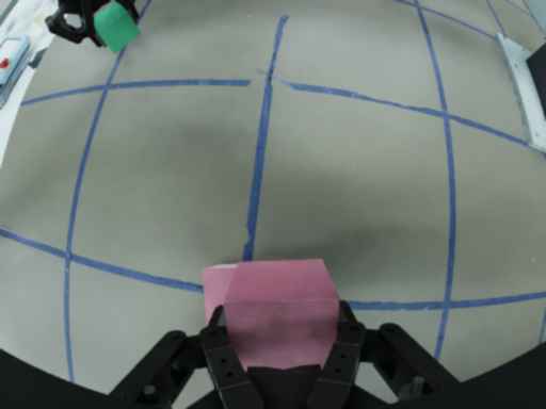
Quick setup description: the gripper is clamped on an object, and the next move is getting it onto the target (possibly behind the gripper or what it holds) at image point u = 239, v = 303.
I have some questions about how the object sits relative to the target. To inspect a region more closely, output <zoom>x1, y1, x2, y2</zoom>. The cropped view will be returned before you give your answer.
<zoom>160, 119, 450, 409</zoom>
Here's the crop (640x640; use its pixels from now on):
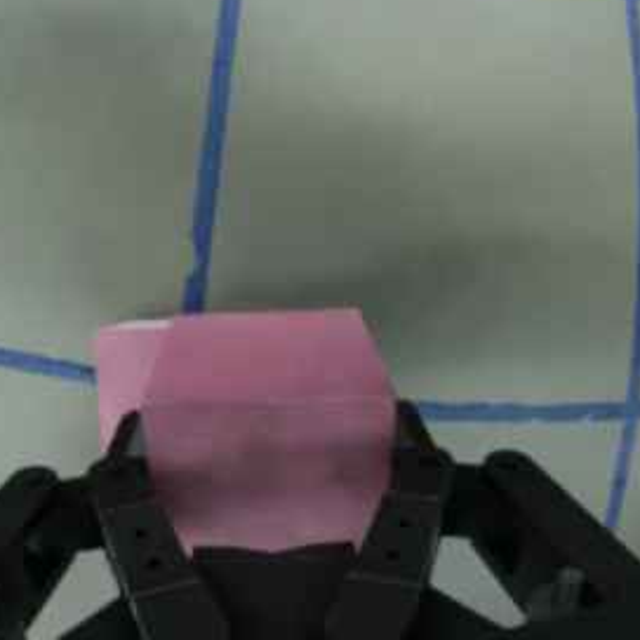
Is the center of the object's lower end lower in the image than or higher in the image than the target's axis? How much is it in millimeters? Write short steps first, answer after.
Leading end at [267, 390], target at [174, 406]
Gap along the axis ≈ 17.2 mm
Pushed straight on, it lands at [266, 382]
Its miss has a component of 26.1 px up in the image
Scale that way ≈ 2.67 px/mm
Offset = 26.1 / 2.67 = 9.8 mm
So: 9.8 mm higher
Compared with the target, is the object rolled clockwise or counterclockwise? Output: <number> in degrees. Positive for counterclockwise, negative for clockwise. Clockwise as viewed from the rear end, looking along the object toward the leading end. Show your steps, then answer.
Across its leading end, its midline runs from [179, 392] to [355, 386]
Matched to the target, that would run from [179, 395] to [355, 383]
So it's rolled about 2° clockwise
So: -2
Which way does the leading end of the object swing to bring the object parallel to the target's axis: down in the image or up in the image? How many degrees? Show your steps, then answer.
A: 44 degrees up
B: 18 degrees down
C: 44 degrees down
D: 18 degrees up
Leading end at [267, 390]
50 mm back along its center line: [270, 481]
If it were straight, that would be at [270, 426]
The difference has a component of 56.9 px down in the image
At about 3.69 px/mm, that's 56.9 / 3.69 = 15.4 mm
Its rear end leans asin(15.4 / 50) = 18° that way, so its leading end points up in the image
So: B
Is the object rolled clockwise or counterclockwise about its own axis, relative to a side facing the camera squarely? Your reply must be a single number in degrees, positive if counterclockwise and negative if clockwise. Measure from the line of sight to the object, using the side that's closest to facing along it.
0
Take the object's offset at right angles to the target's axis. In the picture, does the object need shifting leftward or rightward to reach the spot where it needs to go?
It needs shifting leftward.
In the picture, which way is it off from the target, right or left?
right
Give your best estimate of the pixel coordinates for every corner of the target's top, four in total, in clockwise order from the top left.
[91, 330], [249, 322], [261, 478], [106, 482]
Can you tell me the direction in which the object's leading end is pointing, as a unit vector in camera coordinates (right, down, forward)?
[0.01, -0.15, 0.99]
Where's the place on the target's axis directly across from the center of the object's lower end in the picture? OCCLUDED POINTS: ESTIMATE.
[167, 417]
